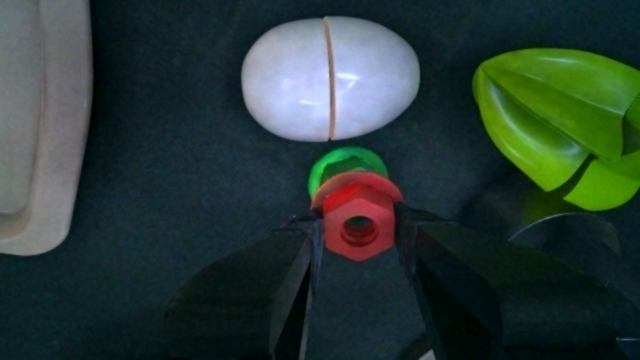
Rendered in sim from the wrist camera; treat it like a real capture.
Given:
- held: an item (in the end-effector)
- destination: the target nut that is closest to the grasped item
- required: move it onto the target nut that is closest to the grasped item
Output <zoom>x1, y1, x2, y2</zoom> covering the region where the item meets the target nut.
<zoom>290, 140, 420, 270</zoom>
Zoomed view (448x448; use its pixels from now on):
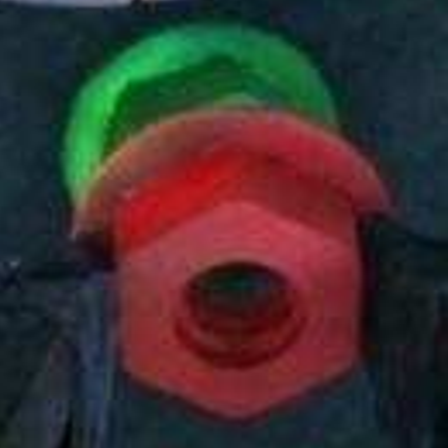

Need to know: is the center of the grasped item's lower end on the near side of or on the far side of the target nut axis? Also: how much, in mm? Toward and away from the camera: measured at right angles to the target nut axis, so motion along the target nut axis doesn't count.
Near side, 1.8 mm

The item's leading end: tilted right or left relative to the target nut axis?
Right

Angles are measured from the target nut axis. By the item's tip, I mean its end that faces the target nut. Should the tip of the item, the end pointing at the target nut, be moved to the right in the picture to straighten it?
No
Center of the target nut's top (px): (216, 200)
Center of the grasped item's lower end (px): (231, 242)
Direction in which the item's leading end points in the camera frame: [0.02, -0.50, 0.87]
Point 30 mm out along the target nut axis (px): (266, 357)
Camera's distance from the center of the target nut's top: 16.4 cm
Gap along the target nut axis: 12.0 mm
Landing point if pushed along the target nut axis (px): (213, 186)
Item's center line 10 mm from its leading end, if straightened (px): (248, 295)
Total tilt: 7°
